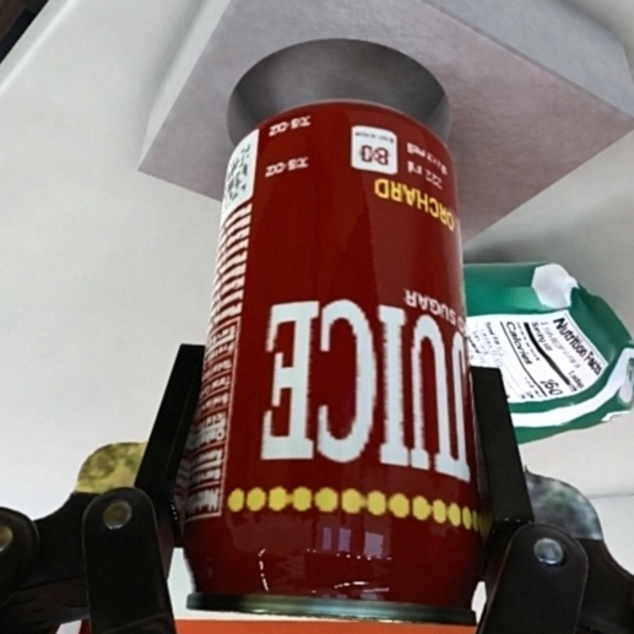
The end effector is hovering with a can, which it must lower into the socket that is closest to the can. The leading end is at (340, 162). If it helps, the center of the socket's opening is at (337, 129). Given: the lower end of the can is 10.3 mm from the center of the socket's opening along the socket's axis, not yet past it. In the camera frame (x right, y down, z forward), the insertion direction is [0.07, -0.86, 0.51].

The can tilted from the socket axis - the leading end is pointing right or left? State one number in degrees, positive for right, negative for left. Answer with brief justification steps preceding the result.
Leading end at (340, 162)
50 mm back along its center line: (336, 343)
If it were straight, that would be at (333, 338)
The difference has a component of 3.4 px right
At about 4.54 px/mm, that's 3.4 / 4.54 = 0.7 mm
Its rear end leans asin(0.7 / 50) = 1° that way, so its leading end points left
=> -1

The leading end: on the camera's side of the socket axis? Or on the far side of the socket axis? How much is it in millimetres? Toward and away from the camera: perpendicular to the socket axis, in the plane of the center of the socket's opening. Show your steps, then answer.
Leading end at (340, 162), socket at (337, 129)
Gap along the axis ≈ 10.3 mm
Pushed straight in, it lands at (341, 133)
Its miss has a component of 3.1 px away from the camera
Scale that way ≈ 2.65 px/mm
Offset = 3.1 / 2.65 = 1.2 mm
=> far side, 1.2 mm

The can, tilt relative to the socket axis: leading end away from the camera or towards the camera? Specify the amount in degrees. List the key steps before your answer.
Leading end at (340, 162)
50 mm back along its center line: (336, 343)
If it were straight, that would be at (333, 338)
The difference has a component of 5.4 px away from the camera
At about 1.95 px/mm, that's 5.4 / 1.95 = 2.8 mm
Its rear end leans asin(2.8 / 50) = 3° that way, so its leading end points towards the camera
=> towards, 3°
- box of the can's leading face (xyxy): [245, 95, 438, 215]
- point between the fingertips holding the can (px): (337, 371)
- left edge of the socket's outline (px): (227, 126)
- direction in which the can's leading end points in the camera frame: [0.05, -0.88, 0.46]
